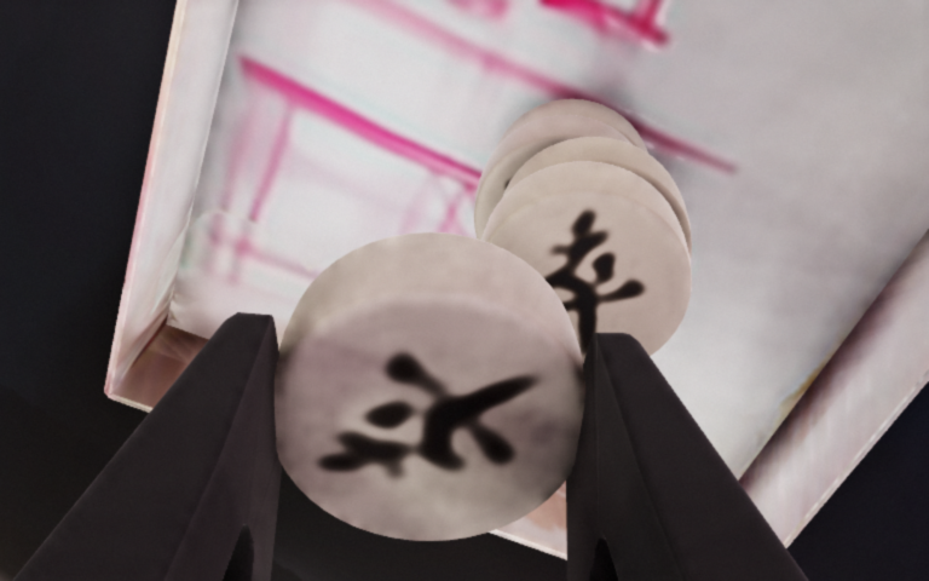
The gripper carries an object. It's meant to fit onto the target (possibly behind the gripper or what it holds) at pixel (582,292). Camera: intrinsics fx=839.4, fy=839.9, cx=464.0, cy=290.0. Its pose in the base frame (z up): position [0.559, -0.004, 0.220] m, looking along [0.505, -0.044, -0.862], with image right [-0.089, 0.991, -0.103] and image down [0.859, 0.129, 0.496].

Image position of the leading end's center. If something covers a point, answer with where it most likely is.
[431, 356]
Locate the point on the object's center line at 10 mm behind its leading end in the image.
[429, 427]
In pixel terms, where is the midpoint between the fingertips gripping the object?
[431, 368]
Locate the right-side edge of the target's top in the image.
[692, 302]
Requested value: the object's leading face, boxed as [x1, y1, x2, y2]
[286, 228, 574, 464]
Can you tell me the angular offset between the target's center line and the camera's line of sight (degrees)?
29.9°
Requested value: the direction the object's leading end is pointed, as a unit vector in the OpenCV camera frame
[-0.02, -0.51, 0.86]
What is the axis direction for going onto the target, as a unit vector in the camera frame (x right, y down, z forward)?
[0.10, -0.50, 0.86]
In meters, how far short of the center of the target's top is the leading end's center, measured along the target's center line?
0.0265 m
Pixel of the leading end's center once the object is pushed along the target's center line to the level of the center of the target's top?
[461, 230]
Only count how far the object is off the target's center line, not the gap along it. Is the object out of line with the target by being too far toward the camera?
Yes
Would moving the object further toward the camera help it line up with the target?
No
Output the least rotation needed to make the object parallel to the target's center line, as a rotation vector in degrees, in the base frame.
[7, 0, 0]
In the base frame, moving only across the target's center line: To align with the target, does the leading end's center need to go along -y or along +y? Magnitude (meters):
+y, 0.0154 m
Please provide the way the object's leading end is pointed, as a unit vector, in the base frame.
[0.00, -0.12, -0.99]
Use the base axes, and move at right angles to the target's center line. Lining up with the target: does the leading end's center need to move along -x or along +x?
+x
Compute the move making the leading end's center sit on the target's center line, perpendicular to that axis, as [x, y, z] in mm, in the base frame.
[6.2, 15.4, 0.0]
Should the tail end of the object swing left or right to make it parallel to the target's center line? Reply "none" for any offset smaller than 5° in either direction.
Left
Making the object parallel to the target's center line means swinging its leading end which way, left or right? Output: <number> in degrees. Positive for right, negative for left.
7.0
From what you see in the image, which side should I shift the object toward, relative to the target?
The right
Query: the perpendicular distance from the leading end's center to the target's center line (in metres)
0.0166 m
